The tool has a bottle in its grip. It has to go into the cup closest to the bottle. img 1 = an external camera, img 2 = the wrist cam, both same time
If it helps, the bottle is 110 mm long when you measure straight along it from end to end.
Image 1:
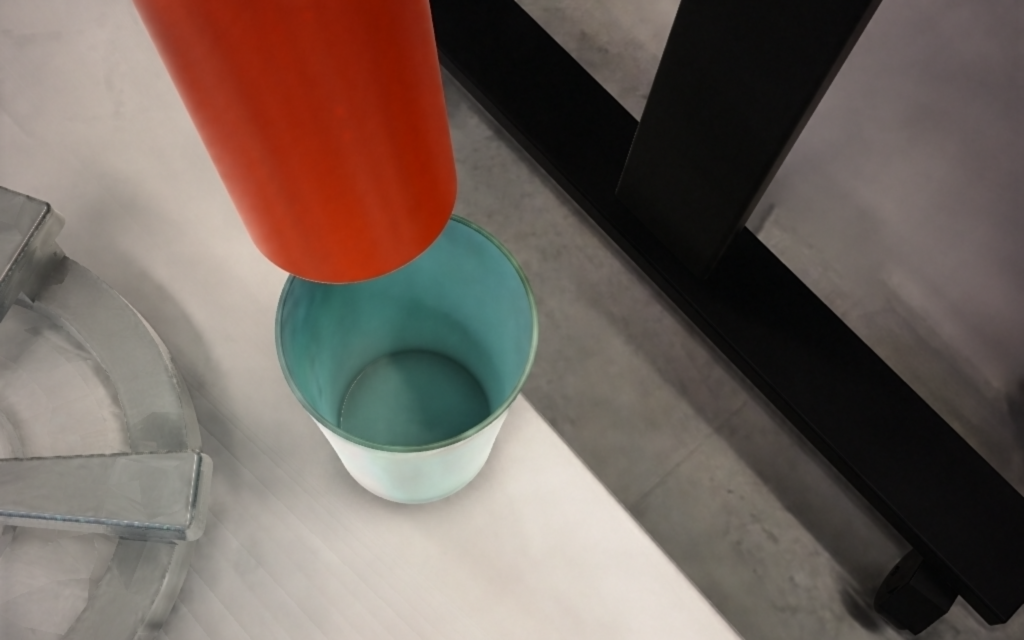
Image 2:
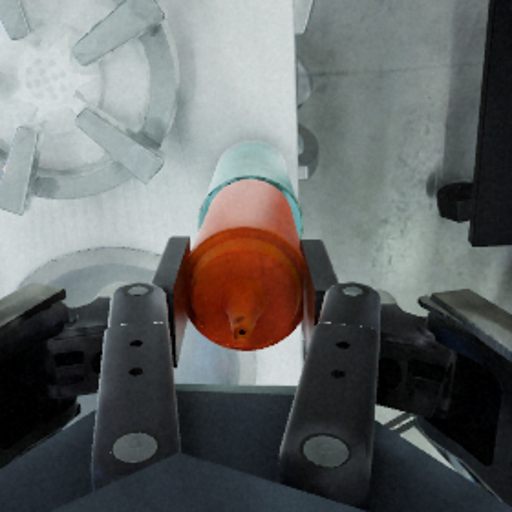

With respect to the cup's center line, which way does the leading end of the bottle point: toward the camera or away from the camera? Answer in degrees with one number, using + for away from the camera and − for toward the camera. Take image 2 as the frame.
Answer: 11
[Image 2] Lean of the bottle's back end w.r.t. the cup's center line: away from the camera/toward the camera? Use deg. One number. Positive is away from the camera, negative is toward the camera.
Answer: -11
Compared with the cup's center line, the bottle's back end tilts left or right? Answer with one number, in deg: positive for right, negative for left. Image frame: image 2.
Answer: -1
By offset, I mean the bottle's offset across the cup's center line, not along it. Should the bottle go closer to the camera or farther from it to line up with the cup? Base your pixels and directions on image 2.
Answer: Farther
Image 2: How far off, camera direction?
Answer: 14.1 mm too close to the camera.
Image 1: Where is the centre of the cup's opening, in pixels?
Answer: [407, 323]
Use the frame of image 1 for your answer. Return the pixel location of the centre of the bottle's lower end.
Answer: [351, 195]
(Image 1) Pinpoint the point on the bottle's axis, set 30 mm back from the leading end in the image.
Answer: [307, 59]
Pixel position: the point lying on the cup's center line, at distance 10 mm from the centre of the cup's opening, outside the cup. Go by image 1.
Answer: [406, 301]
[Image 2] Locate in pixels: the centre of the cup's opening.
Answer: [250, 226]
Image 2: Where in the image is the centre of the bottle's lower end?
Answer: [249, 221]
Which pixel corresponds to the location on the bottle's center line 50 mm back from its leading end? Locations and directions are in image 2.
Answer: [247, 255]
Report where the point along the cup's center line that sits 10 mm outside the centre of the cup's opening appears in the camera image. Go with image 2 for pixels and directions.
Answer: [250, 235]
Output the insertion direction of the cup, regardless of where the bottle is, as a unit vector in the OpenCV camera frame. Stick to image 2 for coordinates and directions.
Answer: [0.07, -0.40, 0.91]
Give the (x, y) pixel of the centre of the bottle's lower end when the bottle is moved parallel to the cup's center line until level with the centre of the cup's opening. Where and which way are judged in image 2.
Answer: [250, 196]
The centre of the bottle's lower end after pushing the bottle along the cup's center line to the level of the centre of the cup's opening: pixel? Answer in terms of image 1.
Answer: [362, 265]
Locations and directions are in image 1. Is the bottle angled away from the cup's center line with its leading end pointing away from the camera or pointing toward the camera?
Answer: toward
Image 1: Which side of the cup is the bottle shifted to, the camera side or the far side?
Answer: The far side, 12.4 mm.
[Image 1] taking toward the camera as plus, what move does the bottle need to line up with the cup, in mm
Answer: +12.4 mm
